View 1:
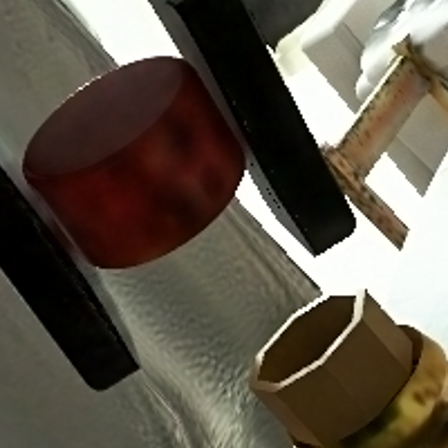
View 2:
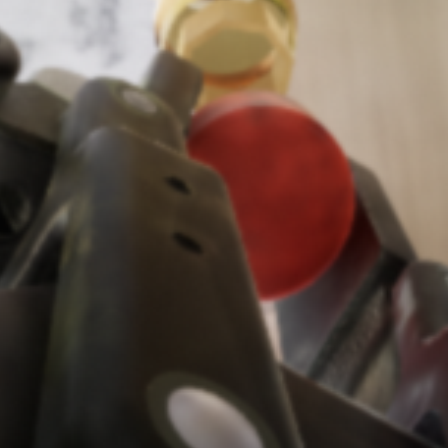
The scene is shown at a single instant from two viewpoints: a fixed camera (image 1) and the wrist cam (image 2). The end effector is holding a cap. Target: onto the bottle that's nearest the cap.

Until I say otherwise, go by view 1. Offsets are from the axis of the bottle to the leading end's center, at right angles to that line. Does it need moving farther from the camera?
No.
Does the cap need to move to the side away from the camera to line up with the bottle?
No
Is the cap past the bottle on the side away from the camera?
Yes
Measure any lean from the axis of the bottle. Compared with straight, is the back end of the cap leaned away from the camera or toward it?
Toward the camera
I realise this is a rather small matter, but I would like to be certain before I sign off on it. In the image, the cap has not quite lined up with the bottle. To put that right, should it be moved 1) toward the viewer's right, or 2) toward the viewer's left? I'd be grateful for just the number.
1
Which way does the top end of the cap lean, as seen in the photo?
Right
